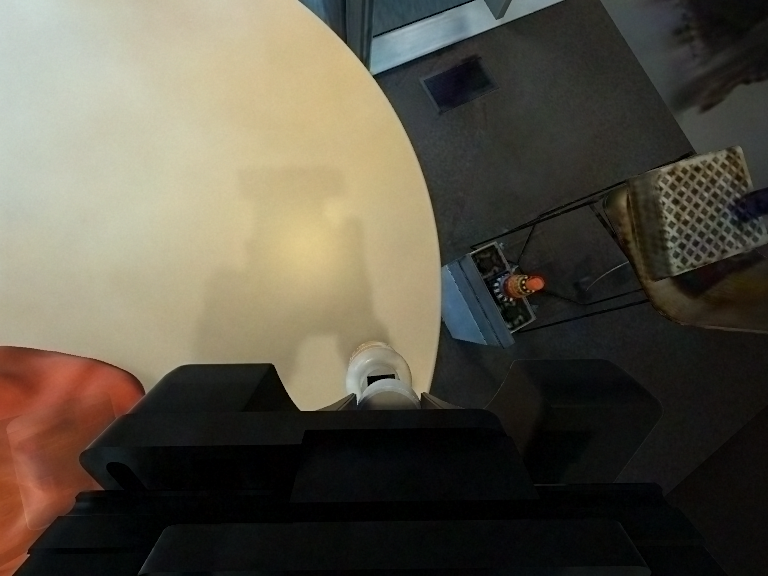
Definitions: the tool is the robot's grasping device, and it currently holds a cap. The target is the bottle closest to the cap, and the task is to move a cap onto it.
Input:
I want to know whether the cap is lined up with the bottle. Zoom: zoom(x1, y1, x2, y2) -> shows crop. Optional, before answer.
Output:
zoom(350, 370, 470, 490)
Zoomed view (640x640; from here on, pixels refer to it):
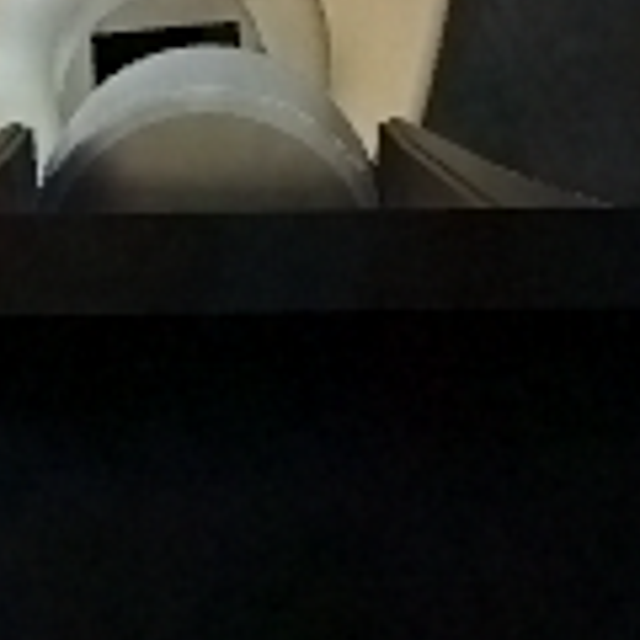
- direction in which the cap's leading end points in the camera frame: [0.02, -0.02, 1.00]
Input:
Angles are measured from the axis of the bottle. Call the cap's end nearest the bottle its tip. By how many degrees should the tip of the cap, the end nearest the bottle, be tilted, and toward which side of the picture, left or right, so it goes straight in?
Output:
9° to the left
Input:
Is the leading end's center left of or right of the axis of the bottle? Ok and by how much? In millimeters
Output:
1 mm right
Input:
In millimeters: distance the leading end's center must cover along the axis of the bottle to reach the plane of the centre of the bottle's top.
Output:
Unclear from this far: probably 27 to 48 mm. A closer look would settle it.
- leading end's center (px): x=210, y=209
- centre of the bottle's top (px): x=170, y=104
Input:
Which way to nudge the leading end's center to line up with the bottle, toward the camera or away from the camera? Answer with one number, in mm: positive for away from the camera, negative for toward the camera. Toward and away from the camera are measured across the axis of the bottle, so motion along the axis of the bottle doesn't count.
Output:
-3
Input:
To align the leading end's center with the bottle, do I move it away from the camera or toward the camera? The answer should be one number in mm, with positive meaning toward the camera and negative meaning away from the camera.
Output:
3
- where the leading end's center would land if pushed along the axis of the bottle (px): x=180, y=121
